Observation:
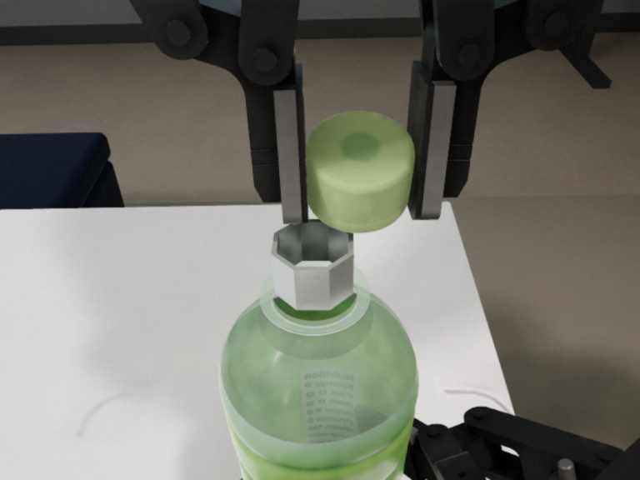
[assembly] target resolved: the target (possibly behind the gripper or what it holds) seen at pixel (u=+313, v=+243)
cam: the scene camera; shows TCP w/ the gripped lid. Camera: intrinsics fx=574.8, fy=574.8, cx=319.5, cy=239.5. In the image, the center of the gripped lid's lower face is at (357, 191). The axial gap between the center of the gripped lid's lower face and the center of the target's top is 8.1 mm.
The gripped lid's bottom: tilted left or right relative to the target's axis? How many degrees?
Left, 1°
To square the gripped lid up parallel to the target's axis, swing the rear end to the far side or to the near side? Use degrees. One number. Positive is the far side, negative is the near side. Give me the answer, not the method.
17
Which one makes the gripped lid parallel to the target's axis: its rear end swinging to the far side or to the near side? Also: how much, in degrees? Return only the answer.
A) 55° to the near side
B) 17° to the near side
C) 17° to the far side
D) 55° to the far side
C
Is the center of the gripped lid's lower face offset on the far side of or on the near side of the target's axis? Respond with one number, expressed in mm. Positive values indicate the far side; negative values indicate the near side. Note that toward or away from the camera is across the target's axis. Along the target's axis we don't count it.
13.2
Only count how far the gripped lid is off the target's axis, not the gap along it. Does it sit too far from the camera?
Yes.
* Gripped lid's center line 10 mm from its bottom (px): (358, 167)
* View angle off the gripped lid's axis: 39°
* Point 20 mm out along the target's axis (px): (310, 181)
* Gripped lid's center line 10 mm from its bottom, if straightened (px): (357, 160)
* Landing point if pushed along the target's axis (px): (356, 214)
